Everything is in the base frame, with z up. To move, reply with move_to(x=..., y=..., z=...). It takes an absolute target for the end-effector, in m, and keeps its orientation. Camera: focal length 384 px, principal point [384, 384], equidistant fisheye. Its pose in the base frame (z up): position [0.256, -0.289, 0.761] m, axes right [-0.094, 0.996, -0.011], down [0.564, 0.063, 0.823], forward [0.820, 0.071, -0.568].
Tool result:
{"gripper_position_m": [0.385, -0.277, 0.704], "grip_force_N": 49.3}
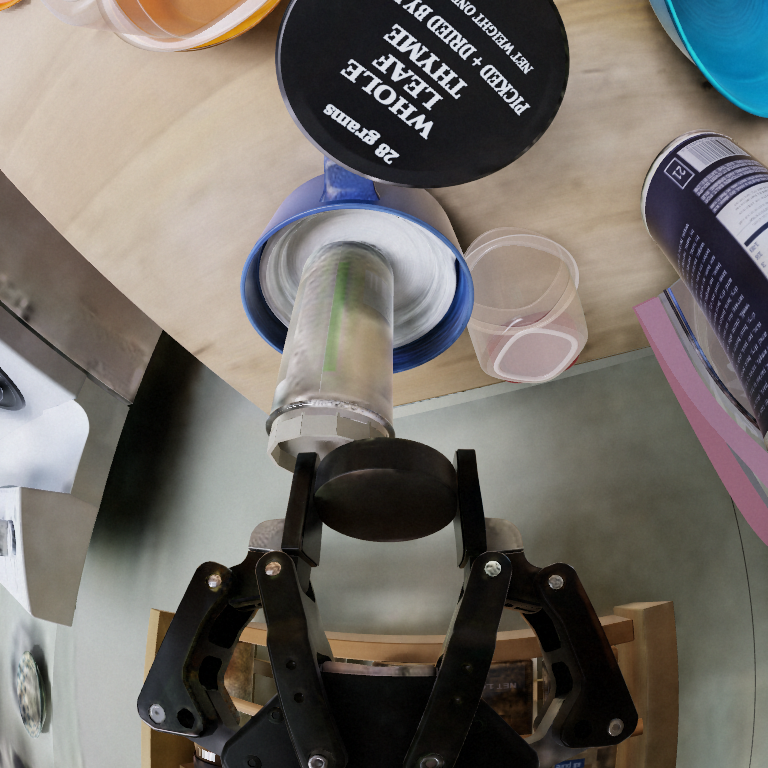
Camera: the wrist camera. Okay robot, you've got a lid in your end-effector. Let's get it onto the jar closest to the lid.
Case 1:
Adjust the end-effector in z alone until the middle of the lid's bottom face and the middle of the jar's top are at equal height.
move_to(x=0.385, y=-0.277, z=0.698)
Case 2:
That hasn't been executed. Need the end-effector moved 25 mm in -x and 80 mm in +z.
move_to(x=0.360, y=-0.277, z=0.784)
